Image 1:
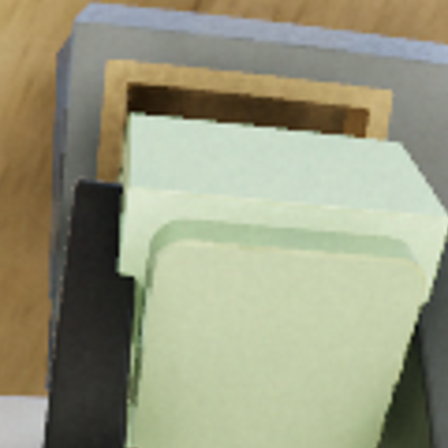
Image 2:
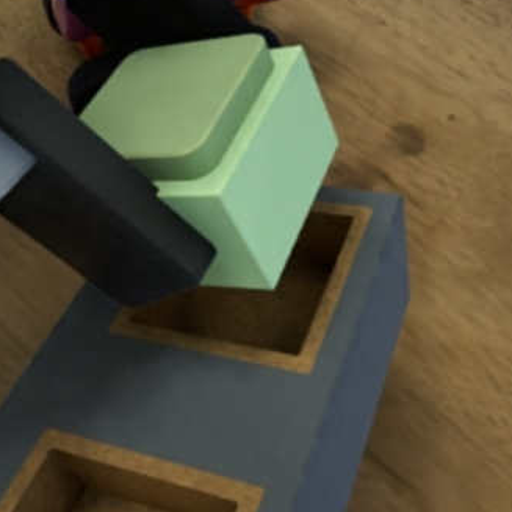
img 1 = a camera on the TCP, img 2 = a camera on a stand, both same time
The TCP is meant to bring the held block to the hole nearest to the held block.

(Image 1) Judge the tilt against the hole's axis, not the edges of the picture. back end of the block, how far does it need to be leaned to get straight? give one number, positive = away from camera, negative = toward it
-10°
